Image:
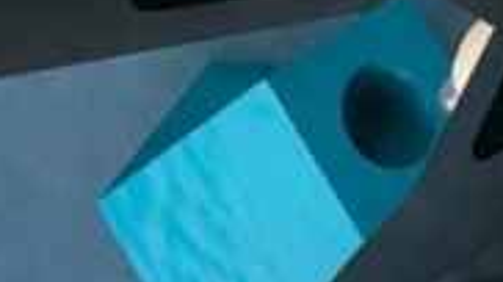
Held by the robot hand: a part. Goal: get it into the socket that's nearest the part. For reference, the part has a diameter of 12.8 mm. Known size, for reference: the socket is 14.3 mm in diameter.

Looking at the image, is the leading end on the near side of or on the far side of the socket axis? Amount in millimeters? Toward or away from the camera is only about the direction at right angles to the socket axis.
near side, 2.8 mm
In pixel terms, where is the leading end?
[448, 102]
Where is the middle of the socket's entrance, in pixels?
[389, 113]
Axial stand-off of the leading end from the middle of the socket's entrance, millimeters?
15.3 mm
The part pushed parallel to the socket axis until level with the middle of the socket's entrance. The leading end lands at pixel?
[383, 140]
